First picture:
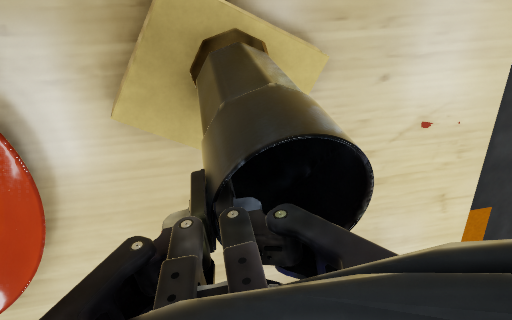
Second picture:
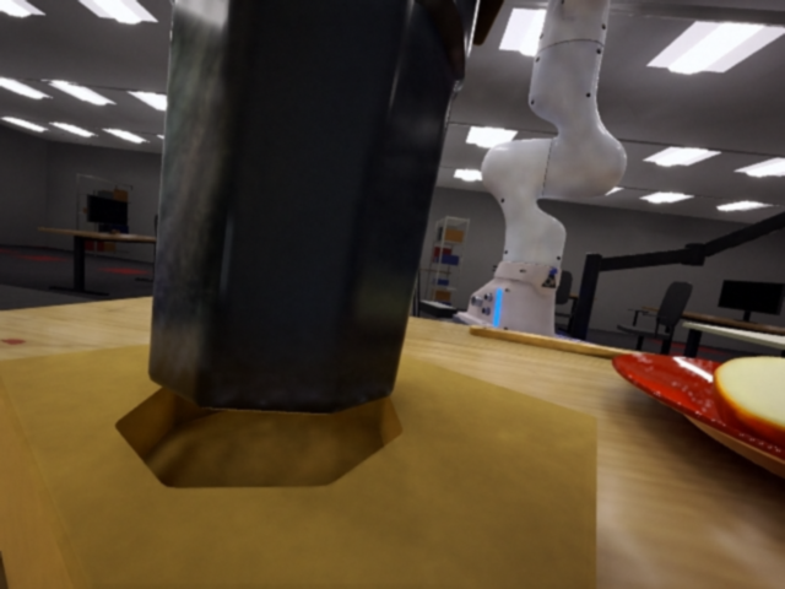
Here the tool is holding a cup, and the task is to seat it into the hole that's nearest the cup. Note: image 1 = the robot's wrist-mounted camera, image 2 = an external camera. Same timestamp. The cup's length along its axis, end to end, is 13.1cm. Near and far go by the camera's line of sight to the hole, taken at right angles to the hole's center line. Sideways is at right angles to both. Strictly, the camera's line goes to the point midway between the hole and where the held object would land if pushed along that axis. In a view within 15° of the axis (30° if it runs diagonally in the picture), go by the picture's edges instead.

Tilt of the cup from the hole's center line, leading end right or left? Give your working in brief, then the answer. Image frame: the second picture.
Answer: Leading end at (285, 378)
50 mm back along its center line: (313, 183)
If it were straight, that would be at (307, 173)
The difference has a component of 7.3 px right
At about 4.27 px/mm, that's 7.3 / 4.27 = 1.7 mm
Its rear end leans asin(1.7 / 50) = 2° that way, so its leading end points left
Final answer: Left
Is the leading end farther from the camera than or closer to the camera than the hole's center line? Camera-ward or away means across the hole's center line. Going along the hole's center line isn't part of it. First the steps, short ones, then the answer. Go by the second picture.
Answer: The second picture: leading end at (285, 378), hole at (280, 402)
The first picture: leading end at (235, 79), hole at (232, 72)
Let g be the gap along the axis, d the offset away from the second picture's camera, and s the offset to the right in the second picture
s ≈ 0.5 mm
In the second picture it looks 5.6 mm out along the axis: 0.9 g + 0.44 d = 5.6
In the first picture it looks 5.1 mm out along the axis: 0.33 g + 0.94 d - 0.08 s = 5.1
Solving: g = 4.3 mm, d = 4.0 mm
Final answer: Farther
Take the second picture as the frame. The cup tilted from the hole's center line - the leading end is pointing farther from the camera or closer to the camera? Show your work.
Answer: If it were straight, the cup would be seen about 68° from end-on
It's seen about 76° from end-on
Its rear end leans 76 - 68 = 8° farther from the camera, so its leading end points closer to the camera
Final answer: Closer
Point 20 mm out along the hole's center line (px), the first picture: (237, 80)
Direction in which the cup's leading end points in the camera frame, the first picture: [-0.24, -0.58, 0.78]
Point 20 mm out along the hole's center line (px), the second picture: (289, 320)
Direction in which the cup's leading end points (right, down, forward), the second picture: [-0.13, 0.99, -0.05]
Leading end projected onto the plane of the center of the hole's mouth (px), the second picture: (283, 395)
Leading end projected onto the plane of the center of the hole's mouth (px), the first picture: (234, 77)
